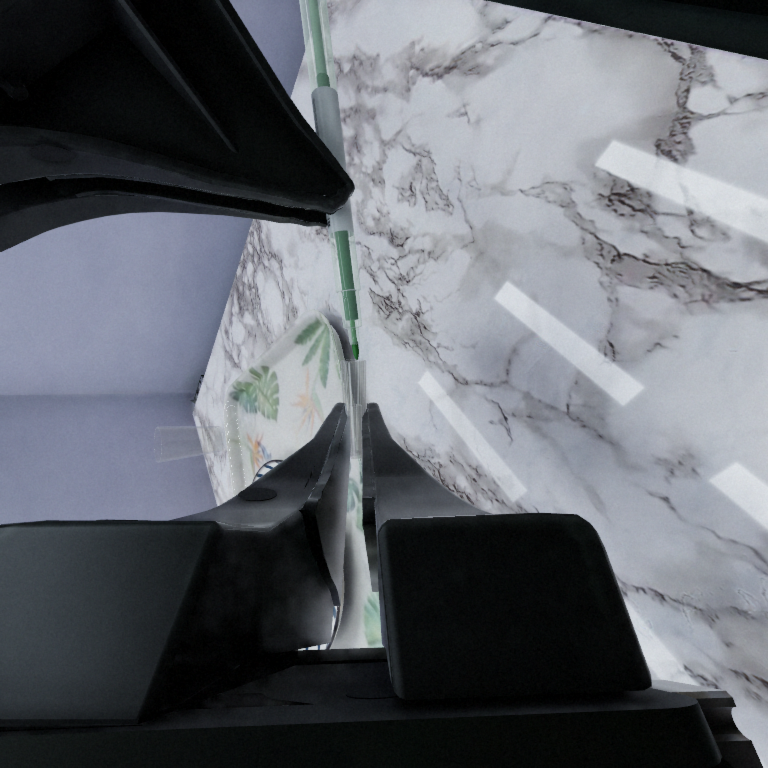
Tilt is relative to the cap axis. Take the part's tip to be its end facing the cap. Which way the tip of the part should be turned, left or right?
It should be turned to the left.
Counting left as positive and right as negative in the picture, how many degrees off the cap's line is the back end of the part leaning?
6°
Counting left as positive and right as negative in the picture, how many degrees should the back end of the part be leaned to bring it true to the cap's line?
-6°
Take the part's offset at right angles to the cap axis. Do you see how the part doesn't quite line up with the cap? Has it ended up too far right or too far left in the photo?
It's ended up too far right.
